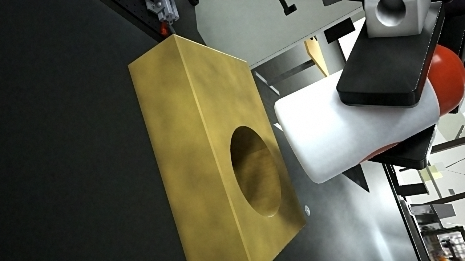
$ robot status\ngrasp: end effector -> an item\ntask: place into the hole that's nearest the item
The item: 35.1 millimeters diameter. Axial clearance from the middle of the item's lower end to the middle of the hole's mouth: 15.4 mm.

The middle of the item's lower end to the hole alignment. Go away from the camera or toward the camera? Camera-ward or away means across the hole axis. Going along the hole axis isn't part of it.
Toward
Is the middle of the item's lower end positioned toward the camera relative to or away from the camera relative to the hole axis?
Away
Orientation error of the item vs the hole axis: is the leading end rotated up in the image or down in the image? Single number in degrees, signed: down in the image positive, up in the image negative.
7
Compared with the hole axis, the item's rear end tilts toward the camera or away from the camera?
Away
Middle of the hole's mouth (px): (258, 169)
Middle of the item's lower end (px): (293, 143)
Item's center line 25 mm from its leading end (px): (355, 112)
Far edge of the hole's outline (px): (274, 162)
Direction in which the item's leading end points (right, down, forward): [-0.86, 0.46, 0.24]
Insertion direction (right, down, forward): [-0.81, 0.36, 0.46]
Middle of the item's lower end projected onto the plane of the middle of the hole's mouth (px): (259, 156)
